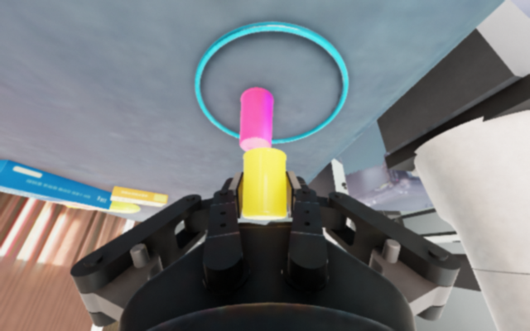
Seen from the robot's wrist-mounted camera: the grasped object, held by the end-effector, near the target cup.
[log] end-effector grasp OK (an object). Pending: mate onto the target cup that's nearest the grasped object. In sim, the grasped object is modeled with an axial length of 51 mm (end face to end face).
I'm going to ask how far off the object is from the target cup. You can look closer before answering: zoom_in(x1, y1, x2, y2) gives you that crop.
zoom_in(200, 110, 350, 260)
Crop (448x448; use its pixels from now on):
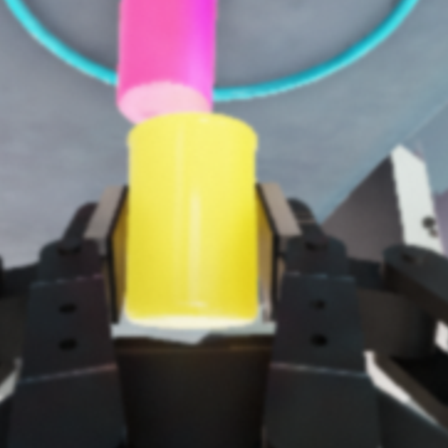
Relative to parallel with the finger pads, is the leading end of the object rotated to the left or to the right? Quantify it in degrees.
1 deg right
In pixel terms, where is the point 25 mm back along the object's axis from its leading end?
(191, 223)
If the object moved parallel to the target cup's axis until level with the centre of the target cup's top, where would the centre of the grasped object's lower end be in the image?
(192, 112)
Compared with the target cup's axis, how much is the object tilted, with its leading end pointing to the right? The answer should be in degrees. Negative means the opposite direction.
-1
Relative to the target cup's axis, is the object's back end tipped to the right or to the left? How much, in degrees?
1 deg right
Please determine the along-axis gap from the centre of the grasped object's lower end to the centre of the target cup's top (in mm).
9
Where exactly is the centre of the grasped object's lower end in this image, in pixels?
(192, 140)
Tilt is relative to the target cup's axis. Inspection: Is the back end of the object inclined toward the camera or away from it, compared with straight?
The back end is inclined 4° away from the camera.
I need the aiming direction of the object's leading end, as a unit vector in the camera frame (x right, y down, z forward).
[0.00, -0.93, 0.36]
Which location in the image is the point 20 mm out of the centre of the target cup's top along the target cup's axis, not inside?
(162, 171)
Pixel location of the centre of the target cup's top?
(164, 109)
